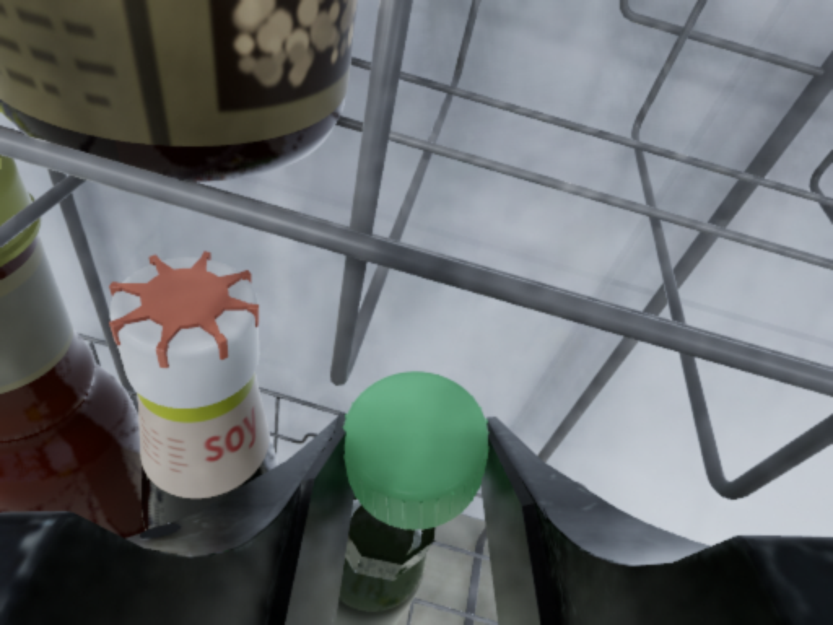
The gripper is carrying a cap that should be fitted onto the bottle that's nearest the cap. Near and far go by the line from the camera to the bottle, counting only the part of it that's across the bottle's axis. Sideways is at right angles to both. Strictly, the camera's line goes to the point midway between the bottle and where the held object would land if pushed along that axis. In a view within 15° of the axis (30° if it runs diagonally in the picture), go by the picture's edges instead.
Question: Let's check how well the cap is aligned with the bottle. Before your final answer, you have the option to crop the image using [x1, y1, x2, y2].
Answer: [310, 365, 570, 625]
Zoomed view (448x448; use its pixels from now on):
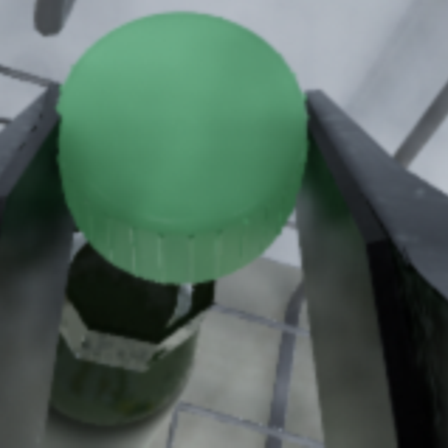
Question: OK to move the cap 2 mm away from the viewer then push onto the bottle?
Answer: Not yet. That move goes the wrong way. Tilt the cap's upper end 11 deg to the right and 4 deg away from the viewer, pivoting on its leading end. Move the cap 2 mm toward the viewer. Then slide it straight on.
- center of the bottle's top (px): (138, 252)
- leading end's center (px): (181, 167)
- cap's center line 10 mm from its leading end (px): (181, 135)
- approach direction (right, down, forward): [-0.20, 0.69, 0.70]
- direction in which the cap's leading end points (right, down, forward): [-0.01, 0.70, 0.72]
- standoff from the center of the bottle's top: 28 mm
